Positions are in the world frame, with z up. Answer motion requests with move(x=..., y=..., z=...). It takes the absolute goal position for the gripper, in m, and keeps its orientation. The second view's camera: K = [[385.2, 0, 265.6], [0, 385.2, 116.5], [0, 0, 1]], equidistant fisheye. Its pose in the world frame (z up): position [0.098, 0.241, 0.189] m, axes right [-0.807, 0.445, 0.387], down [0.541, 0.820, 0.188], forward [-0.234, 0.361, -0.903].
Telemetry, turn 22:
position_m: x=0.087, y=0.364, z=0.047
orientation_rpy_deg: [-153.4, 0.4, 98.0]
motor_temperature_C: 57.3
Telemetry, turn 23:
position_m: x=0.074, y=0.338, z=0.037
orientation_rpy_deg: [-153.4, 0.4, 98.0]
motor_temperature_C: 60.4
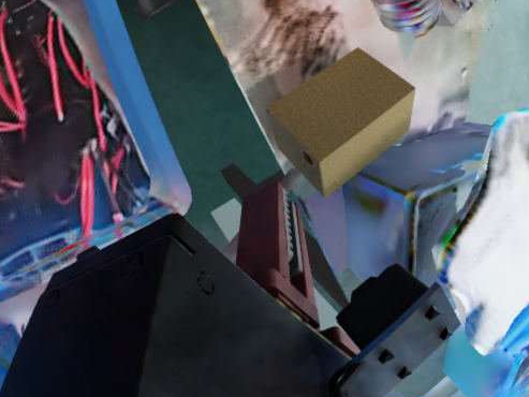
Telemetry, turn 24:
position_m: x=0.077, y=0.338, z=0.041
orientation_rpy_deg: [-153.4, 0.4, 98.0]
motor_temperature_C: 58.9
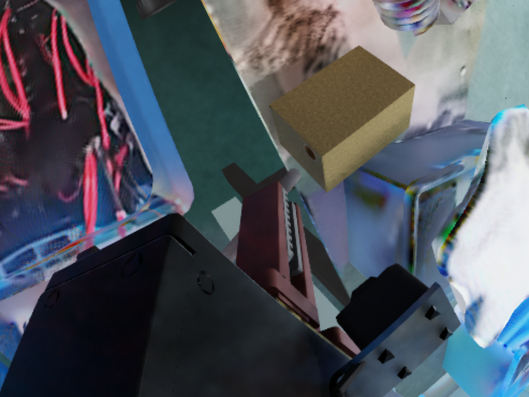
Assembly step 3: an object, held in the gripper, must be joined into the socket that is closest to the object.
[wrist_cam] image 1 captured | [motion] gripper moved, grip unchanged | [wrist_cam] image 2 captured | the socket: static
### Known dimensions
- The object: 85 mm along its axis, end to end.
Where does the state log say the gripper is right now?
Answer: x=0.077, y=0.338, z=0.041
